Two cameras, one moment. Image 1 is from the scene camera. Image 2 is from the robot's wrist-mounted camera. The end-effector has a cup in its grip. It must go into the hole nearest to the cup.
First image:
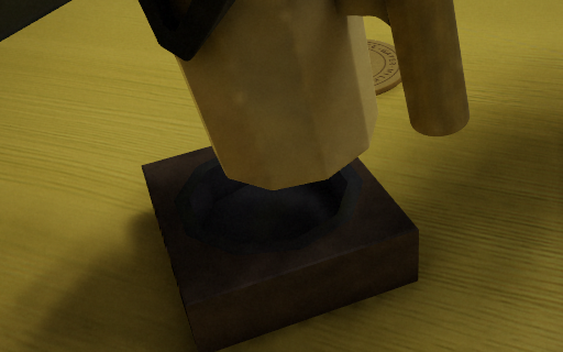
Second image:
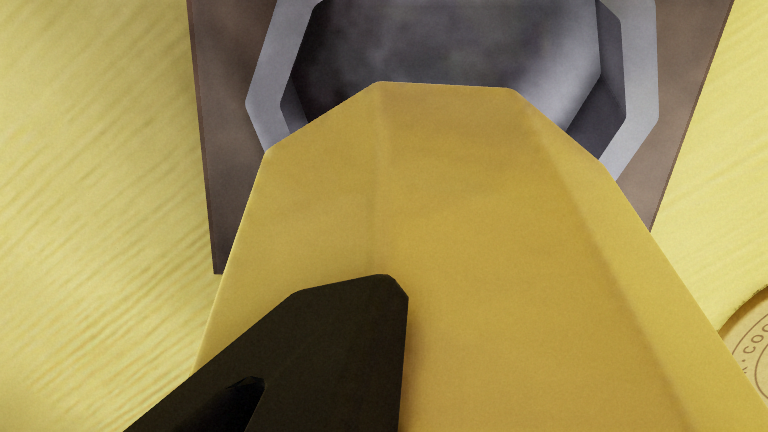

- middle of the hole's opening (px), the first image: (268, 190)

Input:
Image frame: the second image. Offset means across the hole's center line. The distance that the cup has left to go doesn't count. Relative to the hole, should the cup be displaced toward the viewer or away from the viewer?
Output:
Toward the viewer

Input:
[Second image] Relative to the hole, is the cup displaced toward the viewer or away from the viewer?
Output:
Away from the viewer
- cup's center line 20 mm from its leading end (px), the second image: (432, 313)

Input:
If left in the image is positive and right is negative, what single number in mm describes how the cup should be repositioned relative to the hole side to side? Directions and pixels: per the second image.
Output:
-12.2 mm

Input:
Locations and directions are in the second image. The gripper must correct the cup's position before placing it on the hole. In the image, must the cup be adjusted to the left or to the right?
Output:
To the right
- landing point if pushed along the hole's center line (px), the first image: (302, 191)
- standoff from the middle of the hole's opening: 34.6 mm
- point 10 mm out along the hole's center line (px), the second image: (460, 133)

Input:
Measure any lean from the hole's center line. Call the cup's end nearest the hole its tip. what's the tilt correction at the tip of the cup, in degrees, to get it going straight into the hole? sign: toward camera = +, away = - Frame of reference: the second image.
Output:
+9°

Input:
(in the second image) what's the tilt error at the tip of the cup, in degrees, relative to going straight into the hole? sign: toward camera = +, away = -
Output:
-9°
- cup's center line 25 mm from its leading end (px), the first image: (283, 91)
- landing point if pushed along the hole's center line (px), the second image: (414, 165)
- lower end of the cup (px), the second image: (425, 257)
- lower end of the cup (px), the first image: (295, 134)
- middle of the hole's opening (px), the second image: (455, 111)
